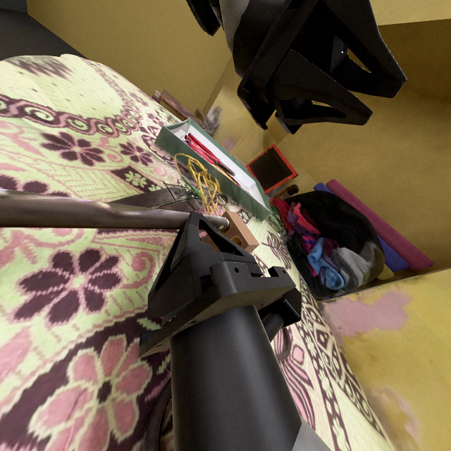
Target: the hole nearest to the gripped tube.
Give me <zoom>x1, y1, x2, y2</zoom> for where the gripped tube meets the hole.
<zoom>170, 170, 270, 270</zoom>
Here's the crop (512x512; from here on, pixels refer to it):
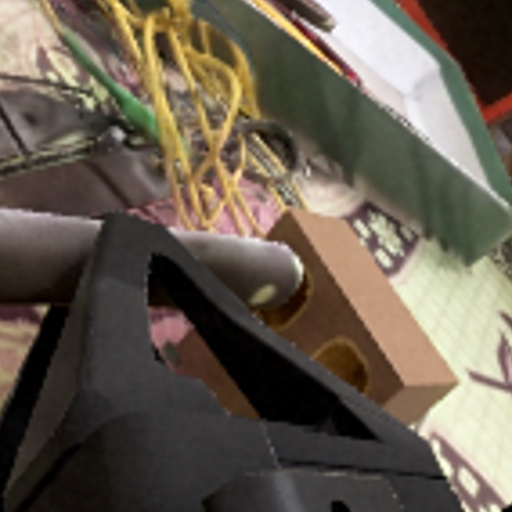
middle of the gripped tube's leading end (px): (278, 277)
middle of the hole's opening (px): (281, 292)
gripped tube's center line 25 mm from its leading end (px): (218, 273)
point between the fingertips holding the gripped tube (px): (112, 254)
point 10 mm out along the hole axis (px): (256, 289)
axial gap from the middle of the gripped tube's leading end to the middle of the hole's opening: 2.1 mm
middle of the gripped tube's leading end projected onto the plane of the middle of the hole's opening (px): (283, 278)
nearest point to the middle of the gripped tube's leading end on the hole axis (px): (276, 291)
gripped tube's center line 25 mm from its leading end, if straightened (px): (212, 267)
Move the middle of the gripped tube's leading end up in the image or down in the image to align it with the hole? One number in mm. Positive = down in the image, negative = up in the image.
+4.1
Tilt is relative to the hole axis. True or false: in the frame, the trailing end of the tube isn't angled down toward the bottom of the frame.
False
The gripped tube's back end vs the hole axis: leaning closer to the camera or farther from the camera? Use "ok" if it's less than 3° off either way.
closer
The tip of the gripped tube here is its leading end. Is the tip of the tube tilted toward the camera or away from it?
away
